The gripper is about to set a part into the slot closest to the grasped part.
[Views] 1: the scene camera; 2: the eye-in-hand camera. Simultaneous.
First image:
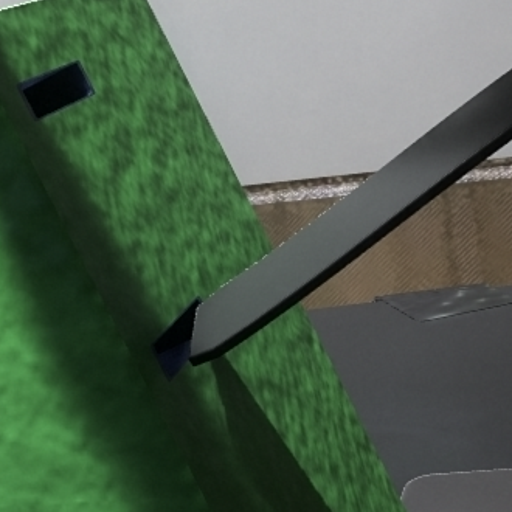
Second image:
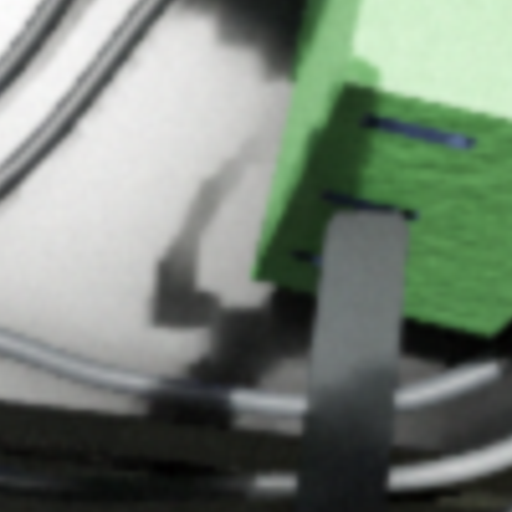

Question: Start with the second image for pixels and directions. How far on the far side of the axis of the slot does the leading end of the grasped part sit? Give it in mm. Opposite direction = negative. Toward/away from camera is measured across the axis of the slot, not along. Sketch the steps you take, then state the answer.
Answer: The second image: leading end at (369, 212), slot at (369, 206)
The first image: leading end at (195, 337), slot at (184, 336)
Let g be the gap along the axis, d the offset away from the second image's camera, and s the offset to the right in the second image
s ≈ 0.1 mm
In the second image it looks 1.0 mm out along the axis: 0.91 g + 0.41 d = 1.0
In the first image it looks 0.4 mm across the axis (down is positive): 0.94 d - 0.33 s = 0.4
Solving: g = 0.9 mm, d = 0.5 mm
Answer: 0.5
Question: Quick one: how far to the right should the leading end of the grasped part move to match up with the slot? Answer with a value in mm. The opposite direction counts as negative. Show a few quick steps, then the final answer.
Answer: Leading end at (369, 212), slot at (369, 206)
Gap along the axis ≈ 0.9 mm
Pushed straight in, it lands at (370, 207)
Its miss has a component of 0.7 px to the right
Scale that way ≈ 6.59 px/mm
Offset = 0.7 / 6.59 = 0.1 mm
Answer: -0.1
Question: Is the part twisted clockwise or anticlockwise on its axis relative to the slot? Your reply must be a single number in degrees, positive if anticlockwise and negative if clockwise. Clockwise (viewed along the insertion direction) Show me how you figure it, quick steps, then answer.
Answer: Across its leading end, its midline runs from (332, 211) to (406, 214)
Matched to the slot, that would run from (333, 206) to (405, 218)
So it's rolled about 14° anticlockwise
Answer: 14
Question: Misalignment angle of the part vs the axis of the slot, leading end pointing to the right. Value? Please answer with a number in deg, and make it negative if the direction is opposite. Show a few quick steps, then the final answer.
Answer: Leading end at (369, 212)
30 mm back along its center line: (351, 388)
If it were straight, that would be at (330, 394)
The difference has a component of 19.1 px to the right
At about 6.89 px/mm, that's 19.1 / 6.89 = 2.8 mm
Its rear end leans asin(2.8 / 30) = 5° that way, so its leading end points to the left
Answer: -5
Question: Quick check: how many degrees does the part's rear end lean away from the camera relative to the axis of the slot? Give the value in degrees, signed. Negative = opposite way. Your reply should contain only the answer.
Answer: -8
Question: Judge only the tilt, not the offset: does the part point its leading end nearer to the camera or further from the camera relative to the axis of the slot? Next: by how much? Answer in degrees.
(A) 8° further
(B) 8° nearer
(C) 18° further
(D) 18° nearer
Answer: A
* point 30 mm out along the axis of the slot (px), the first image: (463, 209)
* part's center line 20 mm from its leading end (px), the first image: (364, 222)
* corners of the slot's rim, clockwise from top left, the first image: (197, 298), (213, 328), (170, 378), (153, 345)
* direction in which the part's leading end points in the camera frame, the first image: [-0.81, 0.56, 0.14]
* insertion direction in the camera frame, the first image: [-0.88, 0.43, 0.21]
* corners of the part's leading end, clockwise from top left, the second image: (332, 209), (406, 211), (406, 216), (332, 213)
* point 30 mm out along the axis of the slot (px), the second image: (331, 388)
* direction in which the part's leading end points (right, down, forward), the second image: [0.17, -0.92, 0.36]
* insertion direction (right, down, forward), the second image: [0.24, -0.95, 0.21]
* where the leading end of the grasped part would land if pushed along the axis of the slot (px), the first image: (187, 340)
